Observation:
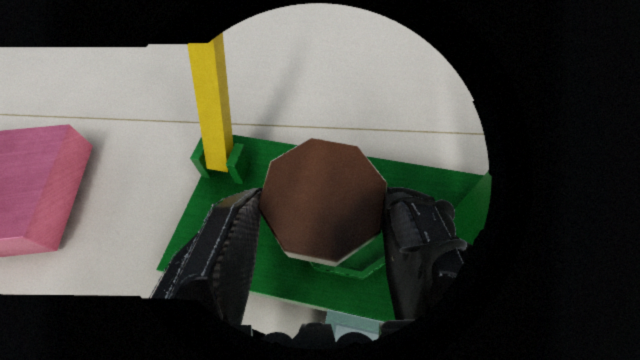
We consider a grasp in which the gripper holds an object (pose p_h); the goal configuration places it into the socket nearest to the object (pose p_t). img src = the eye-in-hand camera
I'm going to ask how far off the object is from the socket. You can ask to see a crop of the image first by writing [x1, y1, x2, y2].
[190, 80, 460, 350]
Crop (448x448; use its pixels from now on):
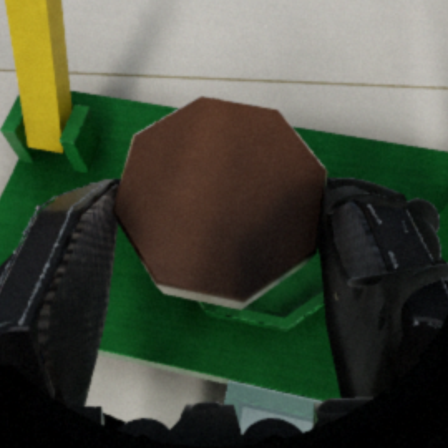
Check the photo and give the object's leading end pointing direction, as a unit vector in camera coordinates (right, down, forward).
[0.01, 0.35, 0.94]
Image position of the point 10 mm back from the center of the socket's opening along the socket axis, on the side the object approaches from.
(264,215)
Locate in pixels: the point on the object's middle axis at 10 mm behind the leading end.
(220,200)
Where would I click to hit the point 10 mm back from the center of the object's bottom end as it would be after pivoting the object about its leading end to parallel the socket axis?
(220,193)
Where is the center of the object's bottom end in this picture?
(220,212)
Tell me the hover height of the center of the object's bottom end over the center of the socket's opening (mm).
25.4
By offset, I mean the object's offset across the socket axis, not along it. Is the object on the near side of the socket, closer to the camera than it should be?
Yes
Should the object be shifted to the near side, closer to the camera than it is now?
No
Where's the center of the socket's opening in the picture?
(262,229)
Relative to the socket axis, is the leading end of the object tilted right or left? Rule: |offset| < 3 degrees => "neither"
neither
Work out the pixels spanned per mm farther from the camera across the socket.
3.1
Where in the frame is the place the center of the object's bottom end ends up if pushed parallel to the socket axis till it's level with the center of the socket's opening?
(221,249)
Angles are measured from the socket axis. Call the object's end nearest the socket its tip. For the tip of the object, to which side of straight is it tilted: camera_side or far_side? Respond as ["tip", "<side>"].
["tip", "far_side"]
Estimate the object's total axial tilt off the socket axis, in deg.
10.0
